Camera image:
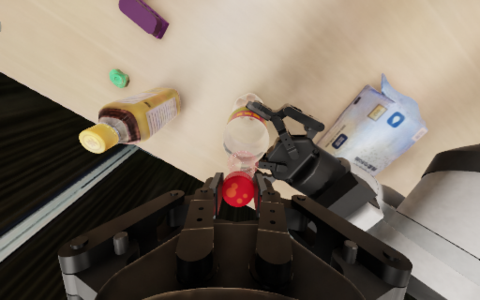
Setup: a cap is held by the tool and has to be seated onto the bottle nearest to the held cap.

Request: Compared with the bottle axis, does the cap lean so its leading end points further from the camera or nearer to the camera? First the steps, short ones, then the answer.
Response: If it were straight, the cap would be seen about 42° from end-on
It's seen about 20° from end-on
Its tail end leans 42 - 20 = 22° nearer to the camera, so its leading end points further from the camera
Answer: further

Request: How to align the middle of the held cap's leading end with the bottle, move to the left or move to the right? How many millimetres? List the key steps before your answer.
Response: Leading end at (238, 185), bottle at (241, 172)
Gap along the axis ≈ 8.8 mm
Pushed straight on, it lands at (238, 179)
Its miss has a component of 2.3 px to the left
Scale that way ≈ 1.01 px/mm
Offset = 2.3 / 1.01 = 2.3 mm
Answer: 2.3 mm right

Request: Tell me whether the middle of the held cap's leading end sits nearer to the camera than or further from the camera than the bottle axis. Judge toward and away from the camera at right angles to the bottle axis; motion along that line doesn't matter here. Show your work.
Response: Leading end at (238, 185), bottle at (241, 172)
Gap along the axis ≈ 8.8 mm
Pushed straight on, it lands at (238, 179)
Its miss has a component of 7.2 px further from the camera
Scale that way ≈ 0.8 px/mm
Offset = 7.2 / 0.8 = 9.0 mm
Answer: further

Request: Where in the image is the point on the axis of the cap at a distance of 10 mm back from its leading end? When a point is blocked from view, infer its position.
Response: (238, 189)

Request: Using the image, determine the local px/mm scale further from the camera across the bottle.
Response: 0.8
